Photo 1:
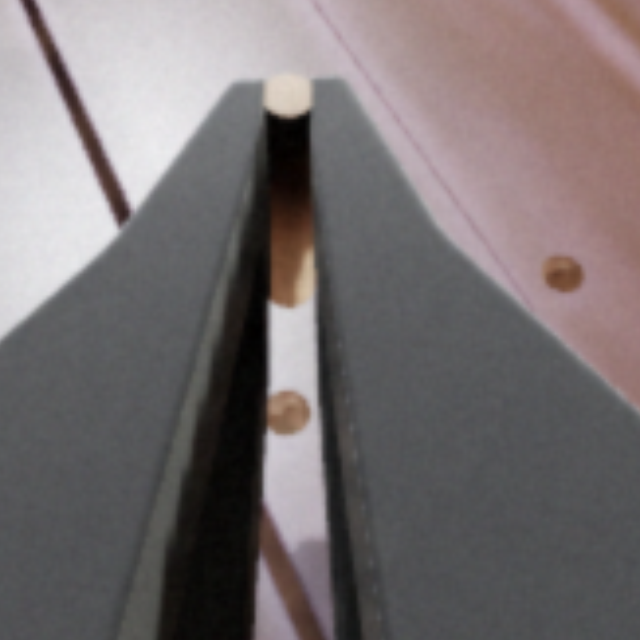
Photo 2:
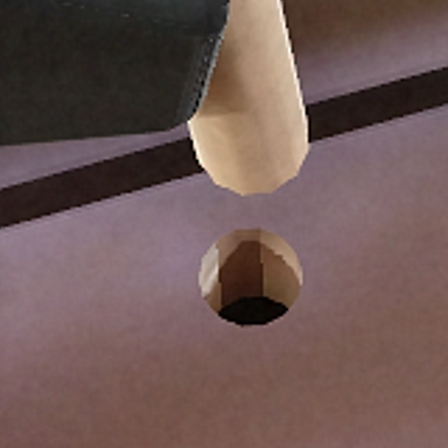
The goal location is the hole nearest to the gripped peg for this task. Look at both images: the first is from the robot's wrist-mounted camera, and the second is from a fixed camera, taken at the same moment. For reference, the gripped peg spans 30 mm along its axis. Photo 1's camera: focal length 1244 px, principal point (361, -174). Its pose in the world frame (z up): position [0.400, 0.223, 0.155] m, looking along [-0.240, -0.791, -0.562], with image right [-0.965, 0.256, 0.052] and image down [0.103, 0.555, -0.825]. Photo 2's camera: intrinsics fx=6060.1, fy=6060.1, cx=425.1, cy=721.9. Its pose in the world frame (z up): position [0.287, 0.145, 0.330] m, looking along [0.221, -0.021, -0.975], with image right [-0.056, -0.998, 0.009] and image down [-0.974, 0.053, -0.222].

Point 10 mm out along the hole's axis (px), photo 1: (288, 360)
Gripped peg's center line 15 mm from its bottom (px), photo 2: (226, 36)
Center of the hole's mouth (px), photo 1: (286, 412)
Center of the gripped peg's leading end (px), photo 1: (288, 286)
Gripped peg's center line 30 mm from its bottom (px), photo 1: (288, 94)
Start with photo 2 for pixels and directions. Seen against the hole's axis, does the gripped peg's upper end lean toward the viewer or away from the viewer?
Away
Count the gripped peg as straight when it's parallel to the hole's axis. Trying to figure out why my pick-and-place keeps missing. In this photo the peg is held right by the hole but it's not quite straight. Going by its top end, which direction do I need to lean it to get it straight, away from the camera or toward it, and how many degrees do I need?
Toward the camera, 2°
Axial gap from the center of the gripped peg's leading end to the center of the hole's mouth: 21.9 mm
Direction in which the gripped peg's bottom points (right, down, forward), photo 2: [0.06, 0.25, 0.97]
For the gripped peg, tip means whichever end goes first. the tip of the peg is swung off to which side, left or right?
right
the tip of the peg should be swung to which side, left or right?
left
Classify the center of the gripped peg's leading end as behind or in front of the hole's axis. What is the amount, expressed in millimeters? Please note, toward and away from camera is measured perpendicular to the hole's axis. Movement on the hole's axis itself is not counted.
0.0 mm
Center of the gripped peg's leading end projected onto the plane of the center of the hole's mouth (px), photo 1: (285, 407)
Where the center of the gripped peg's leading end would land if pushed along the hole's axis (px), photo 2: (261, 276)
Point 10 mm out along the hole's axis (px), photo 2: (247, 219)
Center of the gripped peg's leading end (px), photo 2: (253, 146)
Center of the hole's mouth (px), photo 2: (250, 277)
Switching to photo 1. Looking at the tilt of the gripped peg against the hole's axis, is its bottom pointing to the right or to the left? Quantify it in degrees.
Right, 1°
